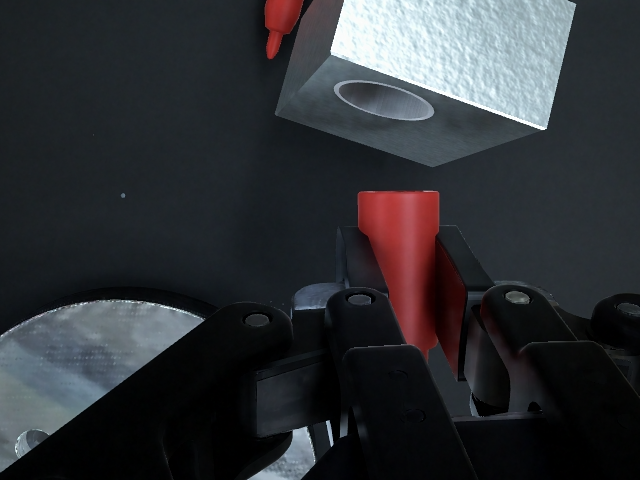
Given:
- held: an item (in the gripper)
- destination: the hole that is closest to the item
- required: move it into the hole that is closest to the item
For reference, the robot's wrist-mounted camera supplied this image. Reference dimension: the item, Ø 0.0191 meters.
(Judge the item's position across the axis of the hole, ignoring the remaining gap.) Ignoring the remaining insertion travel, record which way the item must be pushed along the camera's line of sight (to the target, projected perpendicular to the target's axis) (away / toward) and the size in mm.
Away, 6.5 mm

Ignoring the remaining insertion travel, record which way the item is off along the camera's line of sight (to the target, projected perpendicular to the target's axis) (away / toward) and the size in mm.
Toward, 6.5 mm

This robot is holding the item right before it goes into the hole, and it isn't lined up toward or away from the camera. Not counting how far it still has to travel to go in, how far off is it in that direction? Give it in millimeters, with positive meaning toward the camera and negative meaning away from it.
+6.5 mm

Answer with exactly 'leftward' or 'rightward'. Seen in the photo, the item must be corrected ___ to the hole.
leftward

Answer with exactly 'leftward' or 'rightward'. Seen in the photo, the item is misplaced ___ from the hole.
rightward

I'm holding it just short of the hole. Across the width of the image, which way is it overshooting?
To the right.

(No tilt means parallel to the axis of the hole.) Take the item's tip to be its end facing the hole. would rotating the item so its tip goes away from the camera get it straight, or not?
yes

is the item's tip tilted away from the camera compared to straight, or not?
no

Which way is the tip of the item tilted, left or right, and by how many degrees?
Left, 15 degrees

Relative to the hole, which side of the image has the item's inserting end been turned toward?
Left

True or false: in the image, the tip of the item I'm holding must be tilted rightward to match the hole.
True
